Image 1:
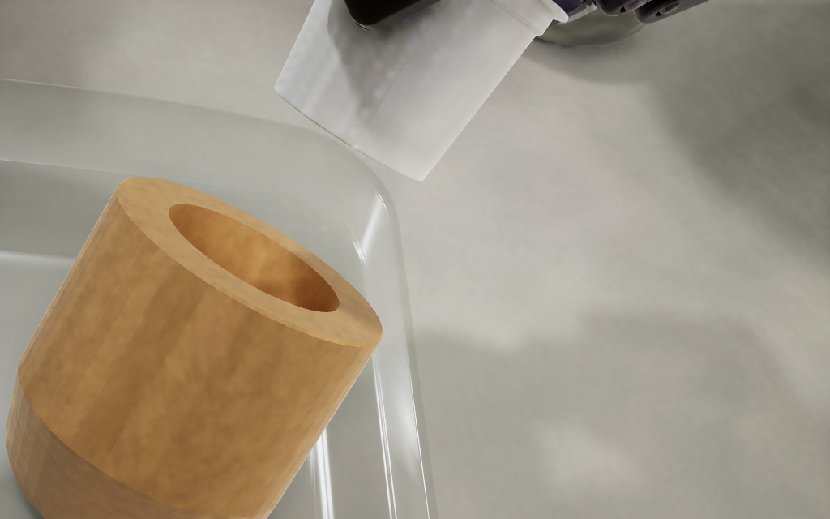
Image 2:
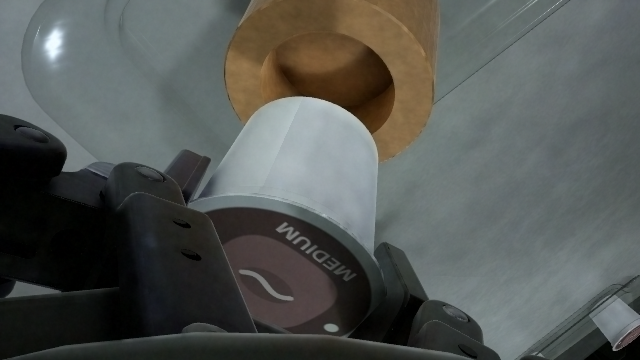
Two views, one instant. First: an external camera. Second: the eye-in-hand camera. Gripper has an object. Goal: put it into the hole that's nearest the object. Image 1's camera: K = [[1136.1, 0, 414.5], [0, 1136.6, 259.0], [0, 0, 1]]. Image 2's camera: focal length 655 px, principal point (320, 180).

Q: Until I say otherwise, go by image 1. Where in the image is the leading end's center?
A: (349, 134)

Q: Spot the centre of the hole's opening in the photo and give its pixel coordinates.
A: (256, 256)

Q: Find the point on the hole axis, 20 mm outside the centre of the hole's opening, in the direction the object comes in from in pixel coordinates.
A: (303, 177)

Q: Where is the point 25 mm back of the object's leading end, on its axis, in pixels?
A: (413, 29)

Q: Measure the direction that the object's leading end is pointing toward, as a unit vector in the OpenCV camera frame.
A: [-0.53, 0.83, 0.16]

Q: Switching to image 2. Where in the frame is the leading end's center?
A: (309, 153)

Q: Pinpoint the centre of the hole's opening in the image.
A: (326, 91)

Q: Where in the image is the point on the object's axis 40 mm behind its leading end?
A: (271, 269)

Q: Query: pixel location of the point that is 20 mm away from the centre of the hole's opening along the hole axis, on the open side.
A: (314, 132)

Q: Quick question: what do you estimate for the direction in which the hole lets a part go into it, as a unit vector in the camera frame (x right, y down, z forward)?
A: [0.17, -0.67, 0.72]

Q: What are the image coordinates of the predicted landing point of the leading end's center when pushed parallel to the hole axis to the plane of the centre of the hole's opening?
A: (329, 82)

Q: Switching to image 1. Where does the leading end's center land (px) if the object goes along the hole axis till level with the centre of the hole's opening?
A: (269, 265)

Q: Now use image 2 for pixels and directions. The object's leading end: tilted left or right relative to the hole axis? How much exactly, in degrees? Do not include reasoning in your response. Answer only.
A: Right, 1 degree

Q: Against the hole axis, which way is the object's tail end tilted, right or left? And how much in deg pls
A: Left, 1 degree

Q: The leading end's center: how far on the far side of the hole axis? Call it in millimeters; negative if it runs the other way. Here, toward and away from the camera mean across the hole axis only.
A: -3.6

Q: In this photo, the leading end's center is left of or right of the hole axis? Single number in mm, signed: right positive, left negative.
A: 0.2
